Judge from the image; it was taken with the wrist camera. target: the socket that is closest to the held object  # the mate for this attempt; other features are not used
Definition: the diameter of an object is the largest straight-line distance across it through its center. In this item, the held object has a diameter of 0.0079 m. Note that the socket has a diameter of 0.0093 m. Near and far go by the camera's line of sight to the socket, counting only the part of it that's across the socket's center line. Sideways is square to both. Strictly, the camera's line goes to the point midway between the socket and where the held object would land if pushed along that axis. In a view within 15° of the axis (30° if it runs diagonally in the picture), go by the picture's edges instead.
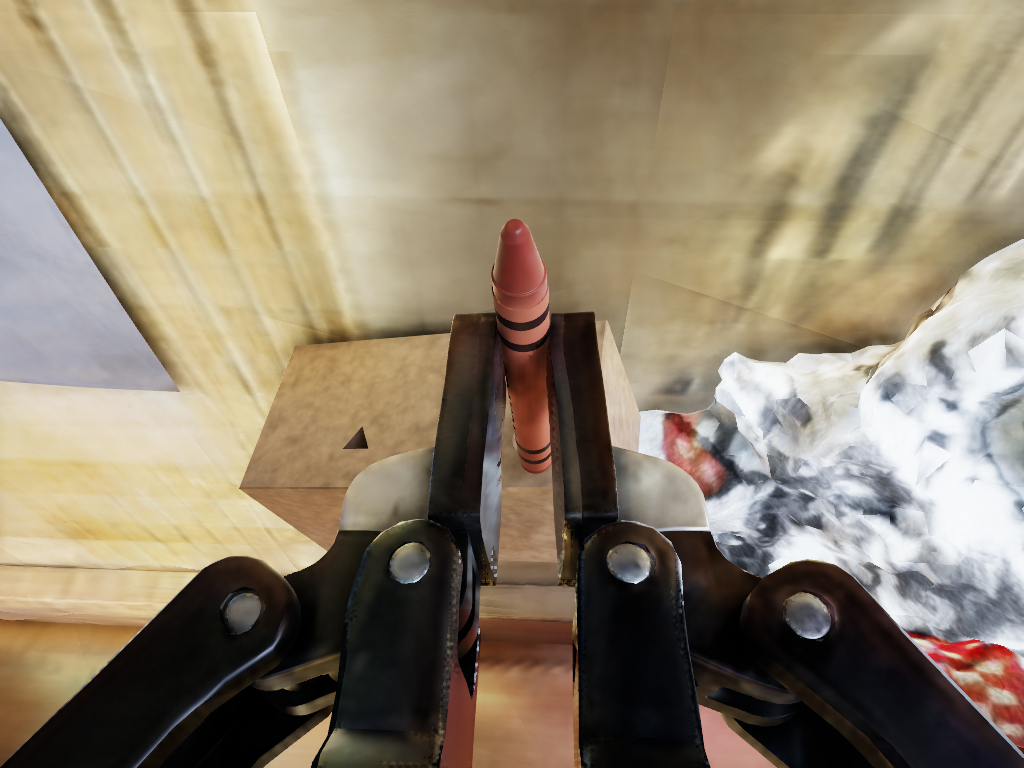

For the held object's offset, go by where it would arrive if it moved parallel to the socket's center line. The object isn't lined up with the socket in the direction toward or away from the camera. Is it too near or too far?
Too near
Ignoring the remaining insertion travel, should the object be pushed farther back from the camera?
Yes.
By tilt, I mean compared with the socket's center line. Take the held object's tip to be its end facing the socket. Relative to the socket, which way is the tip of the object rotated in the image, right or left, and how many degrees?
Left, 8.8 degrees
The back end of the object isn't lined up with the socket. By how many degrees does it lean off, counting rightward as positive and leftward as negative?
+8.8°
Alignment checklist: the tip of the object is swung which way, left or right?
left
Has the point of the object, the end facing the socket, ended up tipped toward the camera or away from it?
Away from it
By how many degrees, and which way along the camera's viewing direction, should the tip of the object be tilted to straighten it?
15.9° toward the camera
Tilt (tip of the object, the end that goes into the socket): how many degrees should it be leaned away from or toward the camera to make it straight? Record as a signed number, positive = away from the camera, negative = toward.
-15.9°
